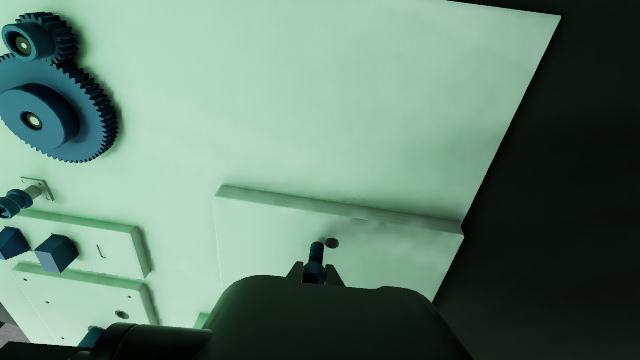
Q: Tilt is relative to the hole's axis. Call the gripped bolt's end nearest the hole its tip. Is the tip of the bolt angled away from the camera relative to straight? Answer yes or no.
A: yes
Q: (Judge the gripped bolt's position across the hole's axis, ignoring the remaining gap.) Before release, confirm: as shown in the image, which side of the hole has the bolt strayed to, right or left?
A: Left
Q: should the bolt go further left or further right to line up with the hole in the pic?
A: further right
